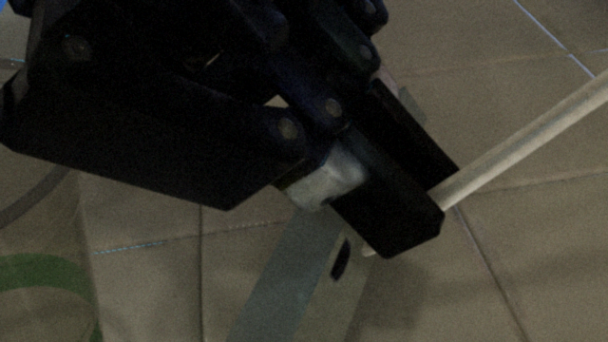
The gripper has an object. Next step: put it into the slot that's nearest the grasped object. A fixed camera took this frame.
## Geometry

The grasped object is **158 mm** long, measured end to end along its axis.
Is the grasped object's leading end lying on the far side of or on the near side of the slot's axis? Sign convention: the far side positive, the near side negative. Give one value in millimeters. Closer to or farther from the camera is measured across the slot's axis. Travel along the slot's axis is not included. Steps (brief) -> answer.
Leading end at (362, 250), slot at (341, 261)
Gap along the axis ≈ 2.7 mm
Pushed straight in, it lands at (355, 253)
Its miss has a component of 15.7 px to the far side
Scale that way ≈ 1.97 px/mm
Offset = 15.7 / 1.97 = 8.0 mm
Answer: 8.0

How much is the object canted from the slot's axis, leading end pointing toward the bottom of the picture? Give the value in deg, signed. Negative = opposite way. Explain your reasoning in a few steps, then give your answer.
Leading end at (362, 250)
50 mm back along its center line: (482, 168)
If it were straight, that would be at (512, 201)
The difference has a component of 39.9 px toward the top of the picture
At about 3.9 px/mm, that's 39.9 / 3.9 = 10.2 mm
Its tail end leans asin(10.2 / 50) = 12° that way, so its leading end points toward the bottom of the picture
Answer: 12

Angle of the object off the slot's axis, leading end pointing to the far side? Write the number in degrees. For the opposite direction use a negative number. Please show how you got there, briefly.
If it were straight, the object would be seen about 55° from end-on
It's seen about 48° from end-on
Its tail end leans 55 - 48 = 7° to the near side, so its leading end points to the far side
Answer: 7
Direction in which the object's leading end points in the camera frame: [-0.55, 0.50, 0.67]
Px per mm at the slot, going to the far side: 2.0
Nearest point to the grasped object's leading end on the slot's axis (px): (348, 258)
